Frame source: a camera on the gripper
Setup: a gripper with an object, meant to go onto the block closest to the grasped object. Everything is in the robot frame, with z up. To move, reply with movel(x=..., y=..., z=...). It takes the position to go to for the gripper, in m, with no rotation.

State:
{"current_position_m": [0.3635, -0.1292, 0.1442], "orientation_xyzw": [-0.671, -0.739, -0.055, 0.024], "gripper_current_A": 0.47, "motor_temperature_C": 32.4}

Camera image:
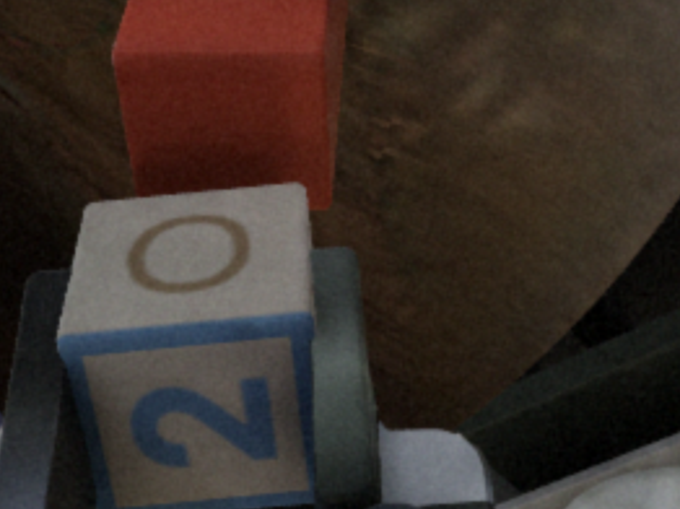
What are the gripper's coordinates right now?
[0.3635, -0.1292, 0.1442]
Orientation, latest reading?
[-0.671, -0.739, -0.055, 0.024]
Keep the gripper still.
movel(x=0.3635, y=-0.1292, z=0.1442)
